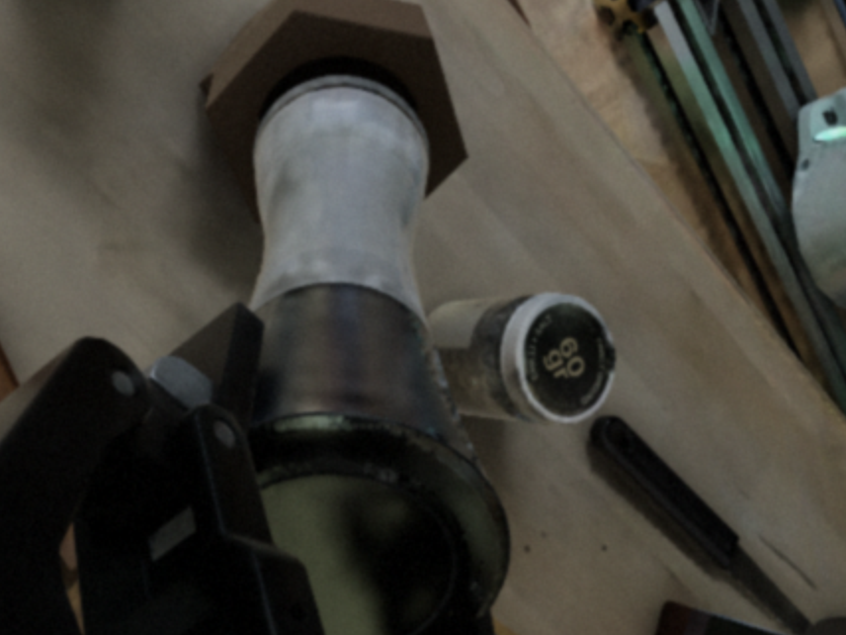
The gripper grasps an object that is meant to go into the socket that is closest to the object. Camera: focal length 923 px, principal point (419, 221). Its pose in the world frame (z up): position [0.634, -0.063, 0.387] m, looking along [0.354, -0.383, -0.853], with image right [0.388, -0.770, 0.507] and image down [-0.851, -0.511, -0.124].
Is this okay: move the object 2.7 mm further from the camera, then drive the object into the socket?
No. Swing the object's rear end 2° to the right and 4° further from the camera, pivoting on its leading end. Then make that move, and slide it straight in.
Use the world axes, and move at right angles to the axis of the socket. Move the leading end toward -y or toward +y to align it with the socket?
-y
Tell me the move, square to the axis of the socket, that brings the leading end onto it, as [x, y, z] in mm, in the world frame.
[-1.5, -1.8, -1.4]
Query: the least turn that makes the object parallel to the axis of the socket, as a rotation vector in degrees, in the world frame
[3, -1, 3]
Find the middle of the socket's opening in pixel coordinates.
(340, 135)
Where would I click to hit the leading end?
(342, 159)
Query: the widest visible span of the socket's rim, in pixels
165 px
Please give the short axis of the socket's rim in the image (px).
151 px
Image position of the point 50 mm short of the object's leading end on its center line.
(340, 220)
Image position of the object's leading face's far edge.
(347, 237)
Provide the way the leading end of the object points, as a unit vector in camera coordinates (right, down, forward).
[-0.06, -0.44, 0.90]
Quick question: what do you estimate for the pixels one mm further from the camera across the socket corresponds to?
2.4
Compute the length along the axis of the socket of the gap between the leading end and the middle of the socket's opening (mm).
27.8 mm
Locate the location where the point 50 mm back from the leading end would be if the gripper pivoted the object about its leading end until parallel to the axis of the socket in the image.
(347, 228)
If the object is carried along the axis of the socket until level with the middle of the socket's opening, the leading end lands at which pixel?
(339, 128)
